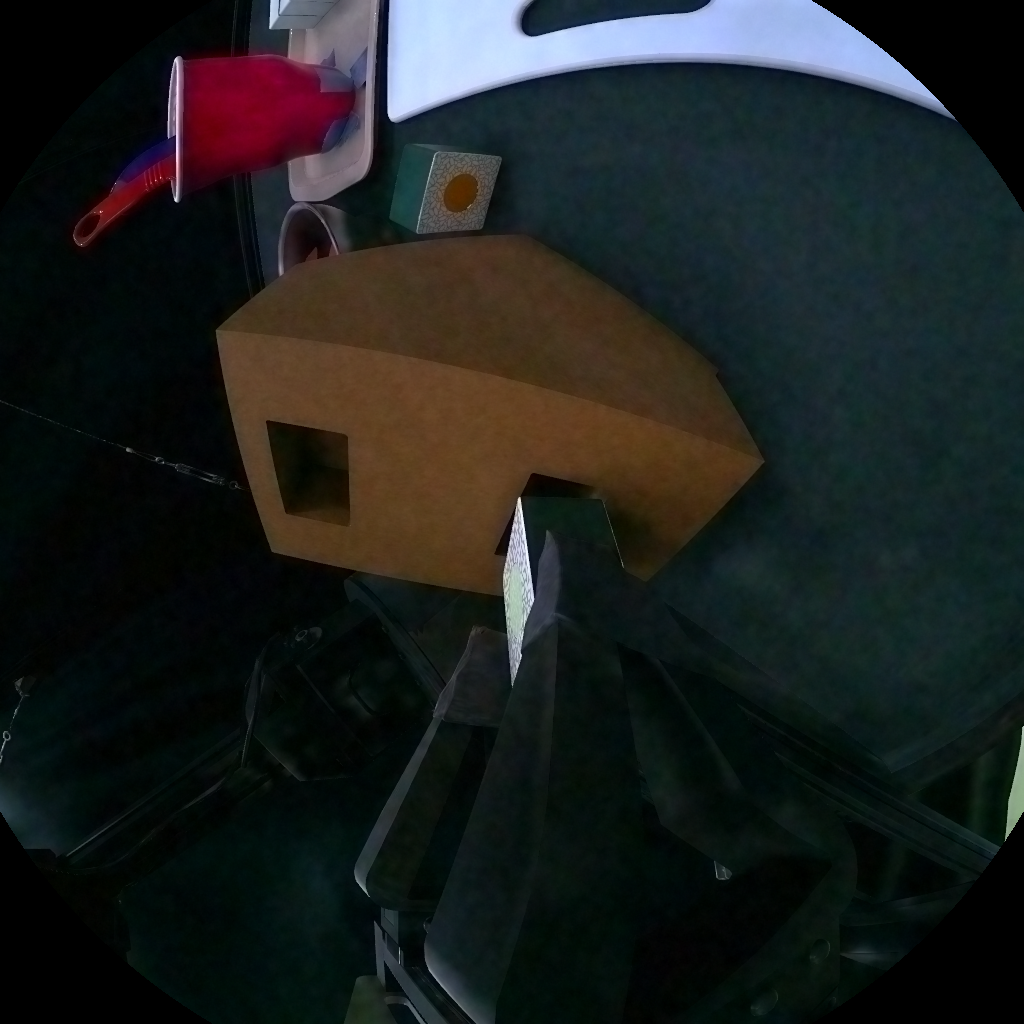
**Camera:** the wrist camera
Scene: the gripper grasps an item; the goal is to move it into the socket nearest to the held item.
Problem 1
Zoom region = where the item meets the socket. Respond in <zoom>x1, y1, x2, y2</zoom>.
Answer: <zoom>460, 430, 660, 630</zoom>
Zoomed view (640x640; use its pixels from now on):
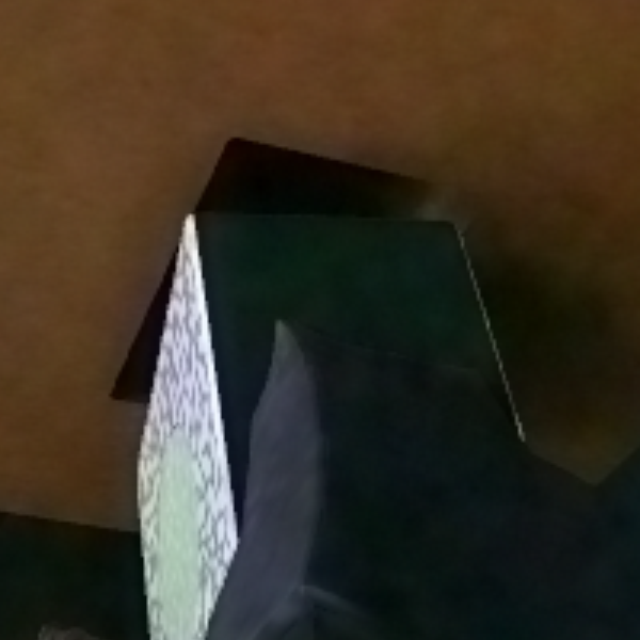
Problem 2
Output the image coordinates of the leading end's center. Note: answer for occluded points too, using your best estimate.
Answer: (280, 353)
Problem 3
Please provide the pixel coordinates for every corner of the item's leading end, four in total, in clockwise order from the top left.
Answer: (187, 201), (456, 209), (349, 467), (134, 469)
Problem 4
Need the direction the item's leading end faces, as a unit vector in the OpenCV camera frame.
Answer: [-0.08, -0.75, 0.66]
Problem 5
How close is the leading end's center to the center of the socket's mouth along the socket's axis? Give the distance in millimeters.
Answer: 5.0 mm
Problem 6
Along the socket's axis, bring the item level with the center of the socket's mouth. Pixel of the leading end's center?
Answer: (278, 306)
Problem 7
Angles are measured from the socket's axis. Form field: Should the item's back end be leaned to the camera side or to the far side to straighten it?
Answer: The back end should be leaned 1.7° to the far side.
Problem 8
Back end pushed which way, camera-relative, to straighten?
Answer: Away from the camera.
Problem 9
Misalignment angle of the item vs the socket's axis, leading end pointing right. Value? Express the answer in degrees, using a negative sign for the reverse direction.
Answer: -6.1
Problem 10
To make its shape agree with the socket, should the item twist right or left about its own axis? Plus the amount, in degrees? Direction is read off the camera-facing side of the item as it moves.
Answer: right, 8.9 degrees
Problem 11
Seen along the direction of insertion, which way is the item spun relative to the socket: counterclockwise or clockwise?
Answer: It's spun counterclockwise.
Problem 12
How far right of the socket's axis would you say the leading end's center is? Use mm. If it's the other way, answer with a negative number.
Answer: -0.2
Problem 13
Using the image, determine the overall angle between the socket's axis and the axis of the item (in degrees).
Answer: 6.4 degrees
